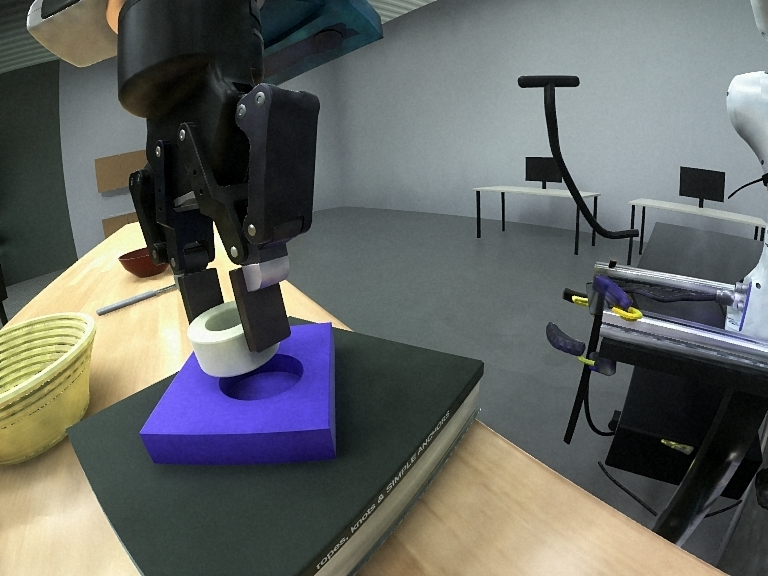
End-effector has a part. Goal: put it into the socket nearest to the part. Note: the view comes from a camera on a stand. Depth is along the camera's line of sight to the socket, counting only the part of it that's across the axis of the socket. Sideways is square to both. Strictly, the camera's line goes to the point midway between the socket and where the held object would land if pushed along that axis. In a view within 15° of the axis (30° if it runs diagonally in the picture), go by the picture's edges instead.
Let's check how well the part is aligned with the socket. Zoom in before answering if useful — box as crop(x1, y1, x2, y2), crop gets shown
crop(130, 290, 320, 480)
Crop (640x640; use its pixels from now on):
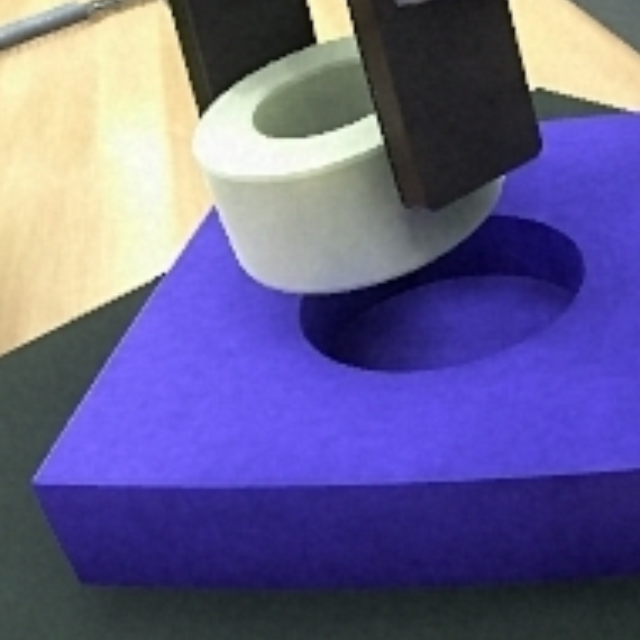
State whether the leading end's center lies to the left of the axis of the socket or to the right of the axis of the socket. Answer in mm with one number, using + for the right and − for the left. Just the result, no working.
-7.9
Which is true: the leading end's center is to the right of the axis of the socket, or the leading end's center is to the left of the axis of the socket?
Left
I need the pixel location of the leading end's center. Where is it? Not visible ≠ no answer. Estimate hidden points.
(369, 209)
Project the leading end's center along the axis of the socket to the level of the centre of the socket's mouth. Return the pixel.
(389, 287)
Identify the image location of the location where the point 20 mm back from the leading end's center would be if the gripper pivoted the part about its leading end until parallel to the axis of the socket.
(341, 87)
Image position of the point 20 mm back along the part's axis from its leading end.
(328, 94)
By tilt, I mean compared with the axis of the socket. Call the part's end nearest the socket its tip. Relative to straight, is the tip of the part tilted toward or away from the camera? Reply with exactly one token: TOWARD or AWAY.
AWAY
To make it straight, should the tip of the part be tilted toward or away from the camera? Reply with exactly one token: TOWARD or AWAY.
TOWARD
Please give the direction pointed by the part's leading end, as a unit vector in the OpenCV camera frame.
[0.13, 0.91, 0.40]
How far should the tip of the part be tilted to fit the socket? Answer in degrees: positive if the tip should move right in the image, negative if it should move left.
-6°
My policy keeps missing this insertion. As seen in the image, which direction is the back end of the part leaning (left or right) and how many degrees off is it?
Left, 6 degrees
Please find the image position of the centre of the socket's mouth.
(440, 286)
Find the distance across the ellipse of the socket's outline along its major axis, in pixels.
291 px
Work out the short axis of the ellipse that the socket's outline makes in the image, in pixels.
148 px
